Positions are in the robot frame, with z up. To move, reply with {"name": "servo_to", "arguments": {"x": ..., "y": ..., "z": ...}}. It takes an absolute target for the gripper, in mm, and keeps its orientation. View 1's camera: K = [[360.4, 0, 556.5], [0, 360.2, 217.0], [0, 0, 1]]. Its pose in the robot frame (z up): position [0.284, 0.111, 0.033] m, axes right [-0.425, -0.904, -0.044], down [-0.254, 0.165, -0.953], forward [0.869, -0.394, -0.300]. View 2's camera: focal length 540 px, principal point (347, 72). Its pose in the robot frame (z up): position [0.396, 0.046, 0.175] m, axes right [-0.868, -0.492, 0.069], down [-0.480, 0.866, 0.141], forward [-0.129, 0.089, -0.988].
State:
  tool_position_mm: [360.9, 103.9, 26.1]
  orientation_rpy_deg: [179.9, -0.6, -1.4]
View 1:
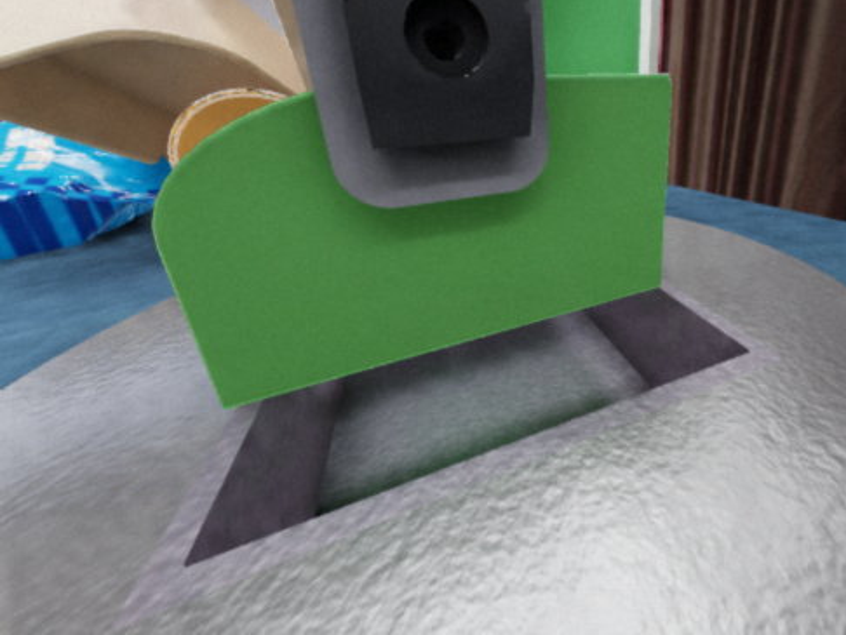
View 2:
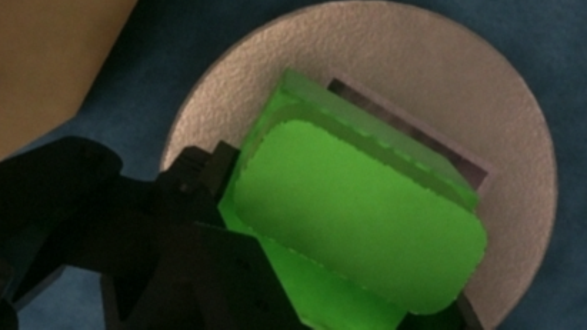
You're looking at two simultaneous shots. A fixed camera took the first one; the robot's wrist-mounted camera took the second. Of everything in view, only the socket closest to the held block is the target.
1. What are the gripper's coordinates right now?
[360.9, 103.9, 26.1]
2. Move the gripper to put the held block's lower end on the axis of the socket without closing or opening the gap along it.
{"name": "servo_to", "arguments": {"x": 345.7, "y": 101.4, "z": 26.1}}
